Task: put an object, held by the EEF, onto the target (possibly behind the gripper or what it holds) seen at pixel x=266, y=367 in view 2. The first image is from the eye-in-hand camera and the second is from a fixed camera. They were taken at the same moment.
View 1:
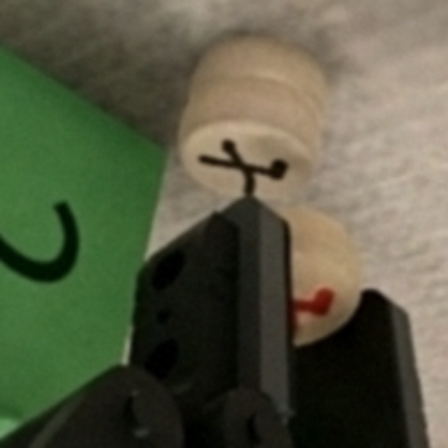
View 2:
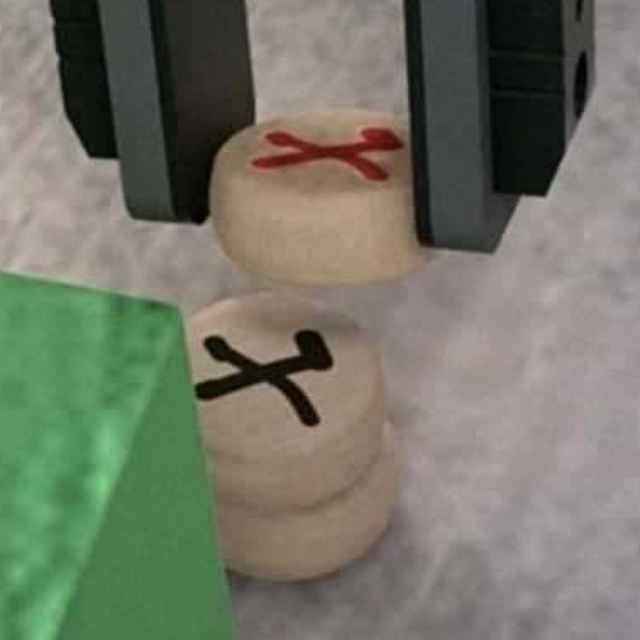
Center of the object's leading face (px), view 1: (282, 257)
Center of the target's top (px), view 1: (246, 165)
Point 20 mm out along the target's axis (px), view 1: (232, 267)
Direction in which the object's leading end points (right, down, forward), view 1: [-0.07, -0.71, 0.70]
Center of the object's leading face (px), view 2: (335, 242)
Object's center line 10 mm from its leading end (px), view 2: (331, 150)
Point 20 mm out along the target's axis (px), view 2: (253, 231)
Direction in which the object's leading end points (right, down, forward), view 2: [0.08, 0.93, 0.36]
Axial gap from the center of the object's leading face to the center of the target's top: 16.1 mm
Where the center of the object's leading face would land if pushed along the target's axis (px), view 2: (342, 350)
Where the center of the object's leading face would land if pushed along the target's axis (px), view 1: (291, 176)

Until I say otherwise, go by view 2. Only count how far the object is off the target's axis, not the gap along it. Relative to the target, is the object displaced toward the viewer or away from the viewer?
Away from the viewer

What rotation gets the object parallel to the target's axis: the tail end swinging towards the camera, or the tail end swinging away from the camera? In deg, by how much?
Towards, 20 degrees

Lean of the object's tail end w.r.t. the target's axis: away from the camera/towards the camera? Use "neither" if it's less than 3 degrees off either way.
Away

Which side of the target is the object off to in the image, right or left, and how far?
Right, 8.1 mm

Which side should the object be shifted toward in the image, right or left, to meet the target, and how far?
Left, 8.1 mm
